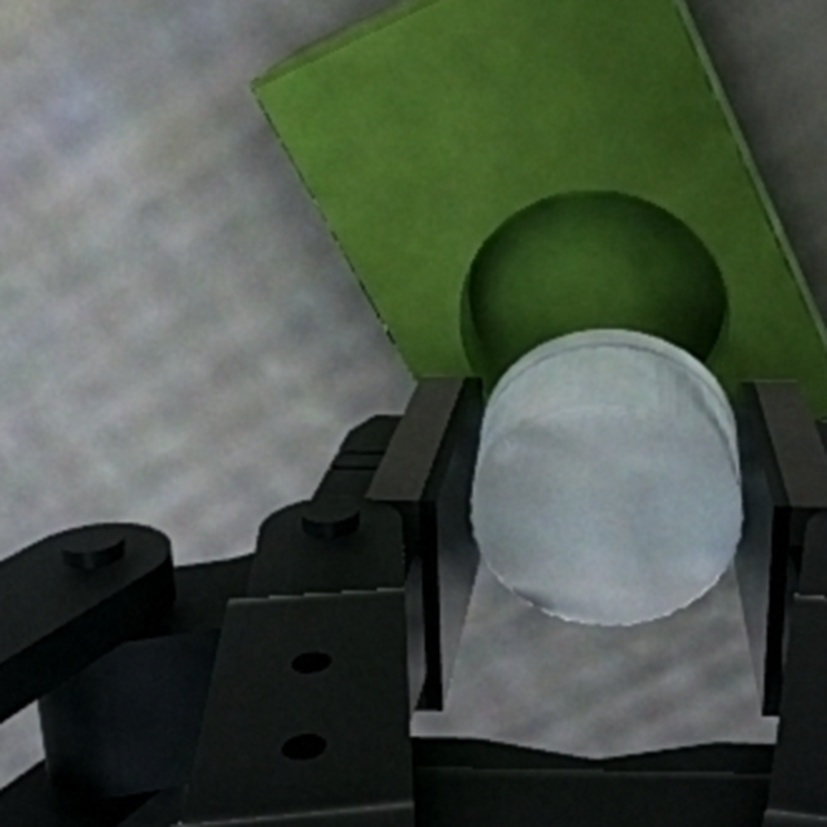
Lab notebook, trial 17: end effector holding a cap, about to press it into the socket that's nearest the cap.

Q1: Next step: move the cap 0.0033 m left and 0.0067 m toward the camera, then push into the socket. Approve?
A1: No. Swing the cap's rear end 6° toward the camera, pivoting on its leading end. Then make that move, and slide it straight in.
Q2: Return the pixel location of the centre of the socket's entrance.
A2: (593, 323)
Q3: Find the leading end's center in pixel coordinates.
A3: (608, 443)
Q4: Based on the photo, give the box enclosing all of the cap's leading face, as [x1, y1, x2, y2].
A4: [481, 328, 736, 547]
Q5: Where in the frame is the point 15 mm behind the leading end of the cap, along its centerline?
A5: (604, 517)
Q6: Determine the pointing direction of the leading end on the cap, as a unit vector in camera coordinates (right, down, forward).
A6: [0.03, -0.48, 0.88]
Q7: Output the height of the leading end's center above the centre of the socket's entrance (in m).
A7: 0.0210 m
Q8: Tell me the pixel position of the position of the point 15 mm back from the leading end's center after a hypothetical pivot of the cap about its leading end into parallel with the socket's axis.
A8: (604, 505)
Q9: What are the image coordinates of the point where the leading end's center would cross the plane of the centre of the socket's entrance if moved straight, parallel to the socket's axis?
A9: (614, 372)
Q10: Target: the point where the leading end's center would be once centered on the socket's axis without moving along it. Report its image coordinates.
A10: (585, 389)
